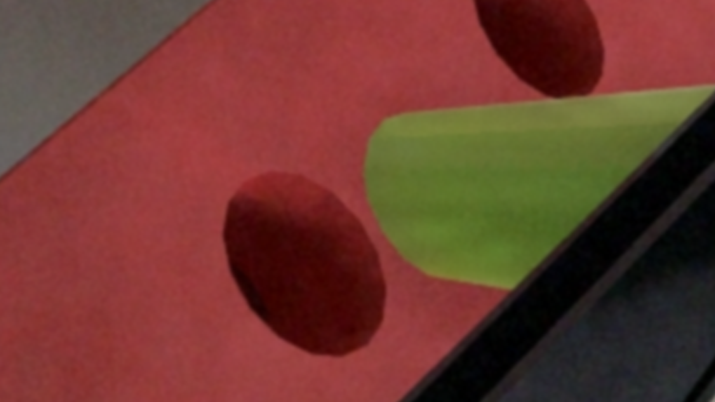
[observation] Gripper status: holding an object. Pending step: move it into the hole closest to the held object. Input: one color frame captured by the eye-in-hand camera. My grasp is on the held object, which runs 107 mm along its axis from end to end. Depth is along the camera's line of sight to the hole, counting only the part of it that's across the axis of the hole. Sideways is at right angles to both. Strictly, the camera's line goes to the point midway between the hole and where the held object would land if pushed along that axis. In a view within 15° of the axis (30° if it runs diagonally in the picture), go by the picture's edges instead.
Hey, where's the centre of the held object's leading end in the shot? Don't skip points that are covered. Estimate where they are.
(411, 196)

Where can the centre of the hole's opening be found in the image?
(306, 263)

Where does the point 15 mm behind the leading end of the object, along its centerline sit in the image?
(499, 199)

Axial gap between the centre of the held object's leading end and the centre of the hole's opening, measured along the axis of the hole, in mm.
26 mm

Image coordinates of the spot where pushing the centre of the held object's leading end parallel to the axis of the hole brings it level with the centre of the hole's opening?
(306, 256)

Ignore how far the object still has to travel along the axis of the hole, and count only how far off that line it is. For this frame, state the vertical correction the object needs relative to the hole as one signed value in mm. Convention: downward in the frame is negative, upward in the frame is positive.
-1 mm

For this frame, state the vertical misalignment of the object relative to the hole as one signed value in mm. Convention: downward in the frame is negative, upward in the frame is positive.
+1 mm

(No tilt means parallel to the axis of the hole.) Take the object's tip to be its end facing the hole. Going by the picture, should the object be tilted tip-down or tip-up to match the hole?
tip-down

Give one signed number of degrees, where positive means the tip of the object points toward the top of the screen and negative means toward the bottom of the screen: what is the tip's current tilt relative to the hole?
15

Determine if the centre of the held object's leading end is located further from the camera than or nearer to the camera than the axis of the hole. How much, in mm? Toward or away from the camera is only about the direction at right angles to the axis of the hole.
0 mm
